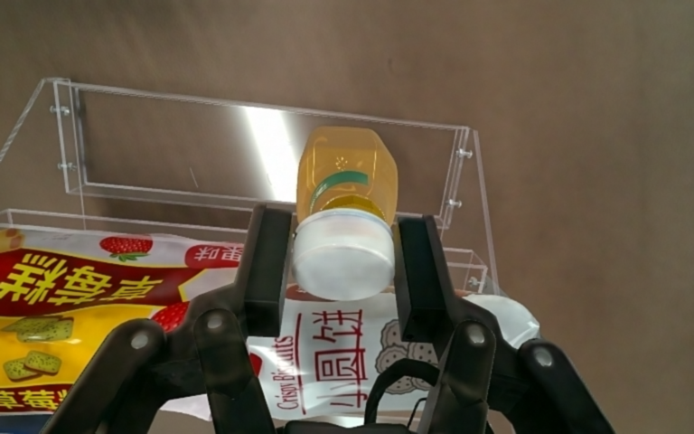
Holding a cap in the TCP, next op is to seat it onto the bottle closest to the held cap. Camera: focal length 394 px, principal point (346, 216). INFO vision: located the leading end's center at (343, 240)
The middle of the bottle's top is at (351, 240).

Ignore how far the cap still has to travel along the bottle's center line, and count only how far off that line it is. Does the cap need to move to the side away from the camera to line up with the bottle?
Yes

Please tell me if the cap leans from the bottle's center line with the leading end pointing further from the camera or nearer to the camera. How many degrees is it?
30 deg nearer

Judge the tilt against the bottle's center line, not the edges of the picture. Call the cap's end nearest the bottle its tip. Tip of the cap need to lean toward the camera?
No

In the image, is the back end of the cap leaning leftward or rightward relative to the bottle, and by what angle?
Leftward, 4°
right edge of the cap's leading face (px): (393, 238)
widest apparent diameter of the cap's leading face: 99 px
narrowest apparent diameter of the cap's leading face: 60 px
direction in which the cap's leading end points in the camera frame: [0.01, -0.76, 0.65]
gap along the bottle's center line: 12.3 mm
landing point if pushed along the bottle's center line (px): (343, 228)
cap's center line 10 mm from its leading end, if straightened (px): (344, 250)
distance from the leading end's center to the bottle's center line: 6.4 mm
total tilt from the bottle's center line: 30 deg
